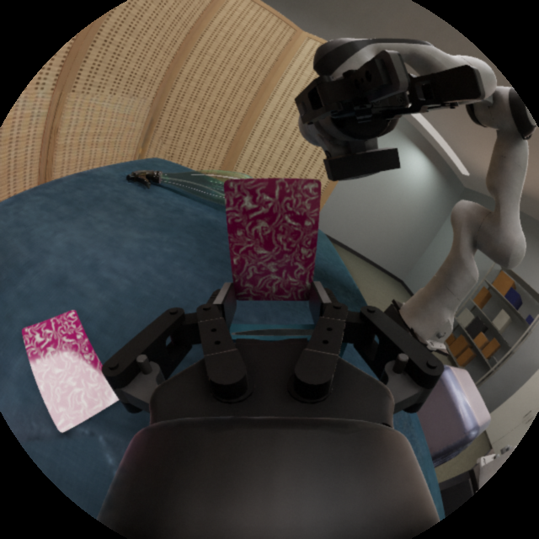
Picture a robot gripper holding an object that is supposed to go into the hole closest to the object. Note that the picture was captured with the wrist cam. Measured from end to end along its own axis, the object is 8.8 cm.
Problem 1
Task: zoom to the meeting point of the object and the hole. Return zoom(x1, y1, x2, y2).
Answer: zoom(170, 120, 420, 370)
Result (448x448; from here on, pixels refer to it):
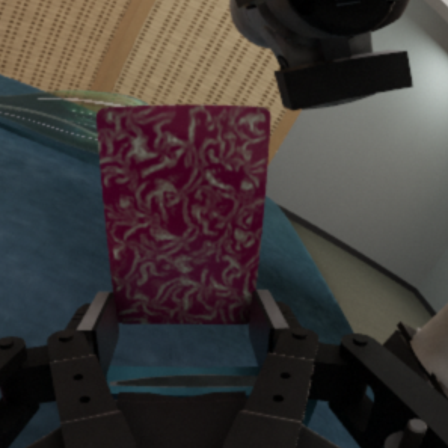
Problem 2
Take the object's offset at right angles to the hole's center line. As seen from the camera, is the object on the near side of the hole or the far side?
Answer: far
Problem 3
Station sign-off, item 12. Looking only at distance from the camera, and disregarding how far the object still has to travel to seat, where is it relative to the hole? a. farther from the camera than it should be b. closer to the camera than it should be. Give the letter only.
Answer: a
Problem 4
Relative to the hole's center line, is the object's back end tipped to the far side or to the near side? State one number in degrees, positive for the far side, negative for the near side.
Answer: 0
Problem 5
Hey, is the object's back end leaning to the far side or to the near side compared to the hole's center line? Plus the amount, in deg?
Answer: 0 degrees
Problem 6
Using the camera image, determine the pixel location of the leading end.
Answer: [184, 324]
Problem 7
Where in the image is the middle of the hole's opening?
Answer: [201, 380]
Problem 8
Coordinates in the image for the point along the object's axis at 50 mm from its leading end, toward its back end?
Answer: [184, 212]
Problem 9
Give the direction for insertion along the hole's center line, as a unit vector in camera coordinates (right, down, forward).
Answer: [0.01, 0.86, 0.51]
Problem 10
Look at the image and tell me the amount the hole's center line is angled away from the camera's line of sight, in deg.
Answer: 42 degrees
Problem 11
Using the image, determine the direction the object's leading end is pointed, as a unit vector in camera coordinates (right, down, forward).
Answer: [0.01, 0.86, 0.50]
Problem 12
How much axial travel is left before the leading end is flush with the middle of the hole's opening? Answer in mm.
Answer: 2.2 mm
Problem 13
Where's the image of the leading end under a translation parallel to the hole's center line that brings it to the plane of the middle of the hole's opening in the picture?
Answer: [184, 328]
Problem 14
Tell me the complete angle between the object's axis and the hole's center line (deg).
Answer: 0 degrees
